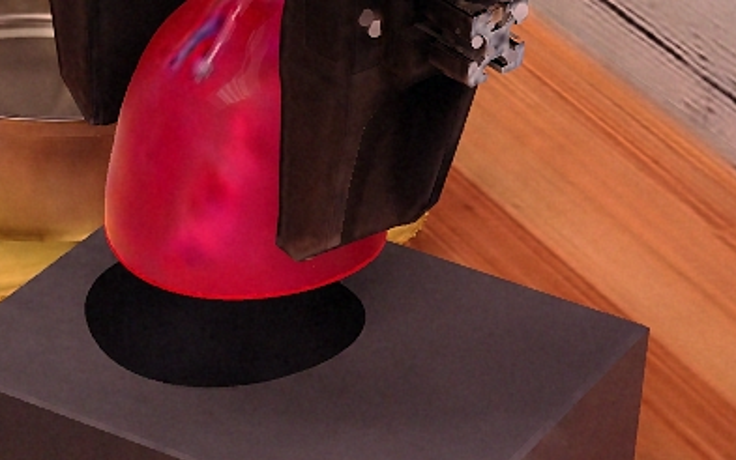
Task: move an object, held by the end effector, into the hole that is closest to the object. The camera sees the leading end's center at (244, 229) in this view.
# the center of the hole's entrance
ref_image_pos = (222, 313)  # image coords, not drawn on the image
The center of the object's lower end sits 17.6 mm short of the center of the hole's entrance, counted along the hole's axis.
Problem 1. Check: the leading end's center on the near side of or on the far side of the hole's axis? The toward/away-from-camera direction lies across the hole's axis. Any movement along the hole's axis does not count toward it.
Near side

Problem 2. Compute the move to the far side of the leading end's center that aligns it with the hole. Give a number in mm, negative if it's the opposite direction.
+4.1

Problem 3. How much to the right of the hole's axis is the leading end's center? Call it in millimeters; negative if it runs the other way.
+2.8

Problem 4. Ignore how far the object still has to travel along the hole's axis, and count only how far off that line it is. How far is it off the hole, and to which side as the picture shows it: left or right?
2.8 mm to the right

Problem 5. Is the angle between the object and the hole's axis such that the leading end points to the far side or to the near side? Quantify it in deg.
0 deg

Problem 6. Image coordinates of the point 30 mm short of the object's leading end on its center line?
(252, 52)

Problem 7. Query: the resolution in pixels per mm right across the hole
6.5

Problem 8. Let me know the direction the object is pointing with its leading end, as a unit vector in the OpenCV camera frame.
[-0.04, 0.85, 0.52]

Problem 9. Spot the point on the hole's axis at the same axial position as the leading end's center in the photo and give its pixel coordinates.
(226, 214)

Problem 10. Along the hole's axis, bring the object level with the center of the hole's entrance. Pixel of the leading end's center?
(240, 328)
